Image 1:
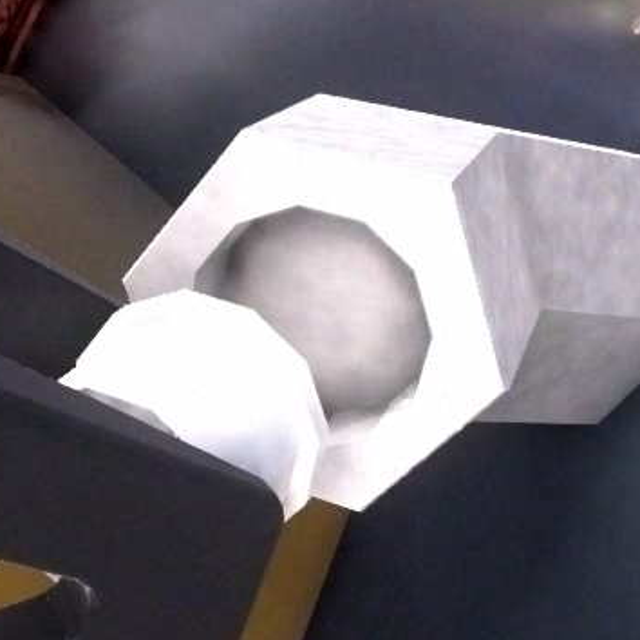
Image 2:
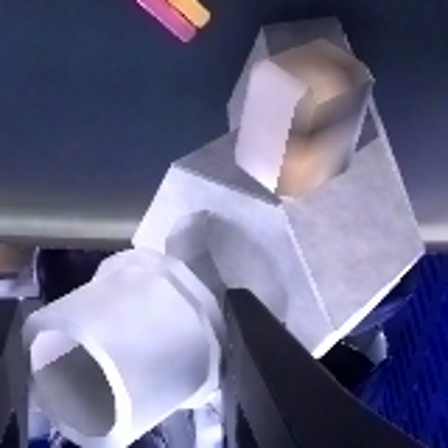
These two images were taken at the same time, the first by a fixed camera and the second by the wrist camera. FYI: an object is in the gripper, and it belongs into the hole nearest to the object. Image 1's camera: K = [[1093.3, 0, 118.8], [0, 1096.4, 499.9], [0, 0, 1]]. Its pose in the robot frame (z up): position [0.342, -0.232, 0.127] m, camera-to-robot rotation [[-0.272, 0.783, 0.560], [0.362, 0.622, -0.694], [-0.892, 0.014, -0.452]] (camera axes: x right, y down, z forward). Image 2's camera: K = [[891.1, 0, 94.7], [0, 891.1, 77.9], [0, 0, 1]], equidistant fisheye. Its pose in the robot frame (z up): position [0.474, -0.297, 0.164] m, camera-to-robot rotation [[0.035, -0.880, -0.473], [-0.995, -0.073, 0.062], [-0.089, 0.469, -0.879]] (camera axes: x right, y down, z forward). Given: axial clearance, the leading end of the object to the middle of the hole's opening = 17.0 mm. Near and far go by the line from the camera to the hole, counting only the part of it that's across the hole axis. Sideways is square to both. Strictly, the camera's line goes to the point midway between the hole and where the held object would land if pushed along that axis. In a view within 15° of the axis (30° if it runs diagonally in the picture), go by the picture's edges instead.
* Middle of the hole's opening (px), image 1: (303,333)
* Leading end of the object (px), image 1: (200,419)
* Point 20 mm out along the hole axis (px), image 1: (235,405)
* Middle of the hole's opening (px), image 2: (223,284)
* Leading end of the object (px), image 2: (162,326)
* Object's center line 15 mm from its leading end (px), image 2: (84,377)
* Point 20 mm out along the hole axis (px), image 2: (129,347)
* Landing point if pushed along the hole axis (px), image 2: (242,272)
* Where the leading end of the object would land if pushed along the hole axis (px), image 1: (260,357)
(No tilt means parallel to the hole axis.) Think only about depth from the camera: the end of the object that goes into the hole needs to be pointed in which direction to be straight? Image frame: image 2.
Toward the camera
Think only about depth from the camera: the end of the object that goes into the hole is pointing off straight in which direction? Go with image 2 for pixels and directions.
Away from the camera
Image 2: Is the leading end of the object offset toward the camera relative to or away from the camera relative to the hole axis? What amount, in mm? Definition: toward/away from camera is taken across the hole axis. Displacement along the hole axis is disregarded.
Toward, 5 mm
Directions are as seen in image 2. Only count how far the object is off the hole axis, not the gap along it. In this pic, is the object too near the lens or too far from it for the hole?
Too near
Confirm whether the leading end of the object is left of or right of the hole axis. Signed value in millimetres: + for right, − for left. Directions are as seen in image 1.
-4
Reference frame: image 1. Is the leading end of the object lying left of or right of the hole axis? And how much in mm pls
Left, 4 mm
